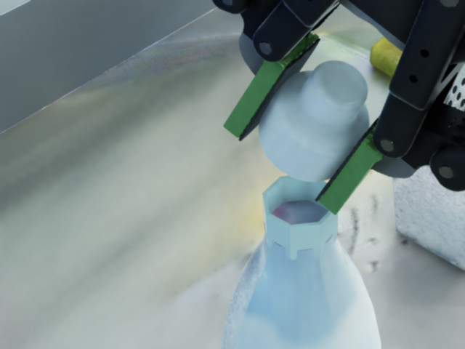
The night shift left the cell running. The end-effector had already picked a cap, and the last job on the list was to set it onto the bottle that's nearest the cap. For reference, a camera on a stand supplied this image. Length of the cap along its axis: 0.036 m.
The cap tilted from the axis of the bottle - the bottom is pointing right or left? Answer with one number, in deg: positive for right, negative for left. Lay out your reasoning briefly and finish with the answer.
Bottom at (304, 140)
30 mm back along its center line: (334, 92)
If it were straight, that would be at (304, 72)
The difference has a component of 30.2 px right
At about 3.09 px/mm, that's 30.2 / 3.09 = 9.8 mm
Its tail end leans asin(9.8 / 30) = 19° that way, so its bottom points left
Final answer: -19
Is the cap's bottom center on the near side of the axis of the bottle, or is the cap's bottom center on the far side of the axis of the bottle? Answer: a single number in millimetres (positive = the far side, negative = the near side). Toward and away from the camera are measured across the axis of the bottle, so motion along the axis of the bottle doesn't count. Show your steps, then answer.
Bottom at (304, 140), bottle at (299, 199)
Gap along the axis ≈ 26.7 mm
Pushed straight on, it lands at (303, 193)
Its miss has a component of 6.0 px to the far side
Scale that way ≈ 1.88 px/mm
Offset = 6.0 / 1.88 = 3.2 mm
Final answer: 3.2
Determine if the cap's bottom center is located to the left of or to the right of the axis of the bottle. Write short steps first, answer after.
Bottom at (304, 140), bottle at (299, 199)
Gap along the axis ≈ 26.7 mm
Pushed straight on, it lands at (303, 193)
Its miss has a component of 3.9 px right
Scale that way ≈ 2.64 px/mm
Offset = 3.9 / 2.64 = 1.5 mm
Final answer: Right
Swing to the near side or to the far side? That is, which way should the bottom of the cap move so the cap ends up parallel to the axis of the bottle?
Near side
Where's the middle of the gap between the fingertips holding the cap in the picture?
(296, 151)
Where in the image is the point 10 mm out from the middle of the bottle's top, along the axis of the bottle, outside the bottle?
(299, 180)
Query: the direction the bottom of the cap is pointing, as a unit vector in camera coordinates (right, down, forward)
[-0.25, 0.48, 0.84]
